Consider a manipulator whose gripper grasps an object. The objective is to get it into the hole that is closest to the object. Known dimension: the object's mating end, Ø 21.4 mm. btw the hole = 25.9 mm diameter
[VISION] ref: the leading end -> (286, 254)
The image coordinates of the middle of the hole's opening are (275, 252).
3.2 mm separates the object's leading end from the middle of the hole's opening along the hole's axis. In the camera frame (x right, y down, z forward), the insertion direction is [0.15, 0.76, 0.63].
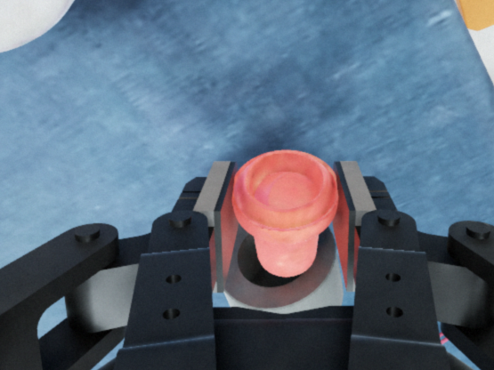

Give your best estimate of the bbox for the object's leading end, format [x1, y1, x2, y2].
[258, 230, 315, 279]

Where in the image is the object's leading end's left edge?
(258, 260)

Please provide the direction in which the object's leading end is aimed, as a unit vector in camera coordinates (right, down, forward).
[0.00, 0.78, 0.63]

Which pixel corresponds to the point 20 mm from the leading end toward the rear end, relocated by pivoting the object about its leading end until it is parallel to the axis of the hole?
(275, 215)

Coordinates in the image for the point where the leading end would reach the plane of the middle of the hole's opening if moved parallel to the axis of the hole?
(288, 259)

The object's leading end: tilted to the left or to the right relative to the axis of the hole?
Left

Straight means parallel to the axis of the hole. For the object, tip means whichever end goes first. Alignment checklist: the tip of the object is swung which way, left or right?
left

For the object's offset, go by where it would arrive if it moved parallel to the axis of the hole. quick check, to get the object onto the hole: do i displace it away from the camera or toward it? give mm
away from the camera, 4 mm

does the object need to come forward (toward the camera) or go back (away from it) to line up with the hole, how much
back, 4 mm

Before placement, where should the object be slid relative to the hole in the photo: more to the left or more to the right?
It should be slid more to the left.

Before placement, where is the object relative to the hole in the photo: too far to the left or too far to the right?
It's too far to the right.
